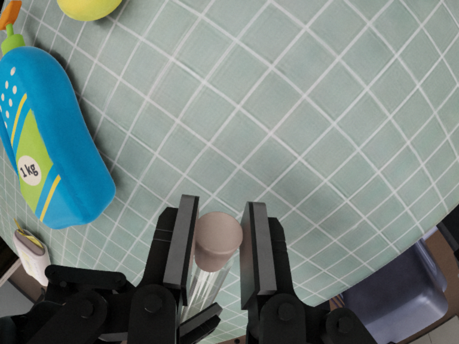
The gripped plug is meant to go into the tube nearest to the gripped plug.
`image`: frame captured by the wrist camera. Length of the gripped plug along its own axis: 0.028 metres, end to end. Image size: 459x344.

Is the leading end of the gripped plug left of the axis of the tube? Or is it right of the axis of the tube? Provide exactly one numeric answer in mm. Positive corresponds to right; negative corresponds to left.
-2.7
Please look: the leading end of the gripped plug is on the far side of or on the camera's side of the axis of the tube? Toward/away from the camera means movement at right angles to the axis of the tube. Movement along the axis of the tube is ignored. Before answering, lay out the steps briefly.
Leading end at [210, 258], tube at [216, 255]
Gap along the axis ≈ 4.8 mm
Pushed straight in, it lands at [208, 263]
Its miss has a component of 11.0 px towards the camera
Scale that way ≈ 1.48 px/mm
Offset = 11.0 / 1.48 = 7.4 mm
=> camera's side
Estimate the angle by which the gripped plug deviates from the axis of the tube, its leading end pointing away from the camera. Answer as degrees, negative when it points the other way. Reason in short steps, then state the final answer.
Leading end at [210, 258]
20 mm back along its center line: [216, 239]
If it were straight, that would be at [219, 231]
The difference has a component of 8.2 px towards the camera
At about 1.65 px/mm, that's 8.2 / 1.65 = 5.0 mm
Its rear end leans asin(5.0 / 20) = 14° that way, so its leading end points away from the camera
=> 14
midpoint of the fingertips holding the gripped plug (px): [220, 226]
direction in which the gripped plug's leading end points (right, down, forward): [-0.20, 0.69, 0.69]
